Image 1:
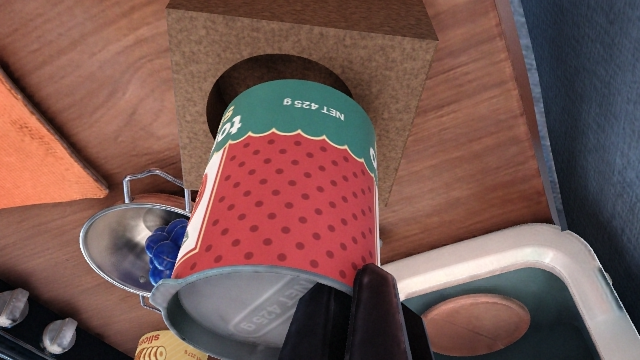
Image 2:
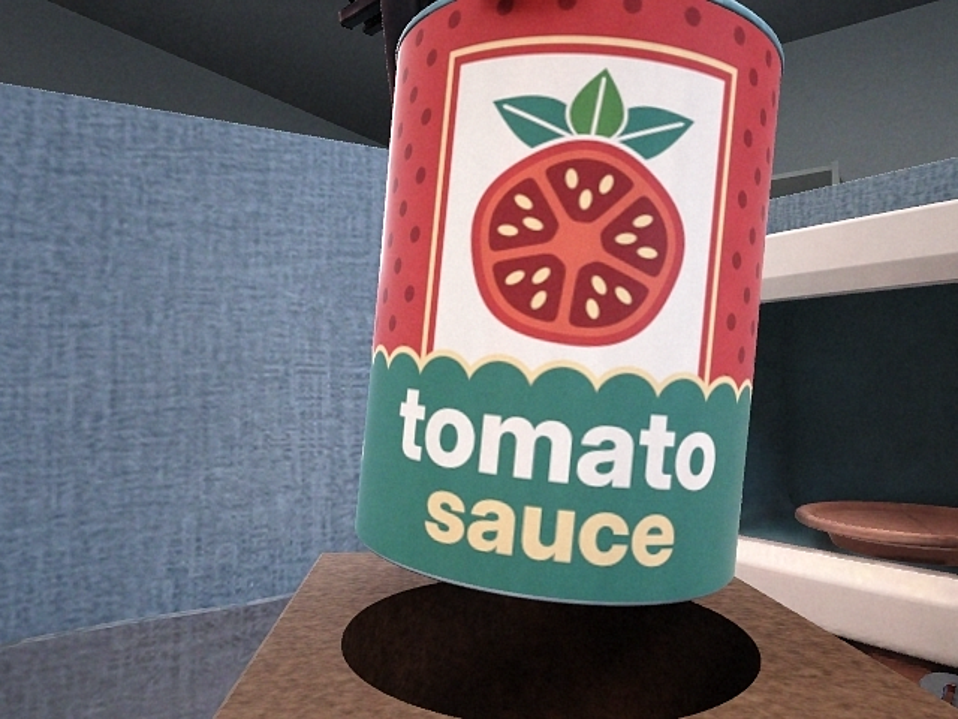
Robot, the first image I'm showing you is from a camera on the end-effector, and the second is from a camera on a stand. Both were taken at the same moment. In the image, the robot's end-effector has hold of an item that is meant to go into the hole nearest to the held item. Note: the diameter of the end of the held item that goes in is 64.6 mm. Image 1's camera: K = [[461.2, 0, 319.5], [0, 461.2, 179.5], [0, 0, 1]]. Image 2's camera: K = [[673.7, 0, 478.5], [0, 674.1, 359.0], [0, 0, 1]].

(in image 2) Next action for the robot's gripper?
Swing the item's back end 5° left, pivoting on its leading end. Move the item 0.0009 m right and 0.0073 m toward the camera. Then push it straight in.
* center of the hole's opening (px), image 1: x=282, y=122
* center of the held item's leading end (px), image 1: x=298, y=142
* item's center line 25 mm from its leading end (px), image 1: x=291, y=187
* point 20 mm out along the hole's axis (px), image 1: x=279, y=151
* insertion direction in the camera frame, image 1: [0.00, -0.68, 0.74]
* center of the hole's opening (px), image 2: x=543, y=629
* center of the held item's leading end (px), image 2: x=538, y=540
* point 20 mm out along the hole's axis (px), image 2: x=543, y=505
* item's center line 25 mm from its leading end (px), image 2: x=551, y=397
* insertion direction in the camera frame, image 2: [-0.01, 1.00, -0.05]
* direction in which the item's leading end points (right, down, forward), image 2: [-0.09, 1.00, -0.01]
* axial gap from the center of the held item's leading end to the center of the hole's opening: 0.0128 m
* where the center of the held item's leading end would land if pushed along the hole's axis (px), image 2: x=538, y=614
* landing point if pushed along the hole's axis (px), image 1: x=299, y=124
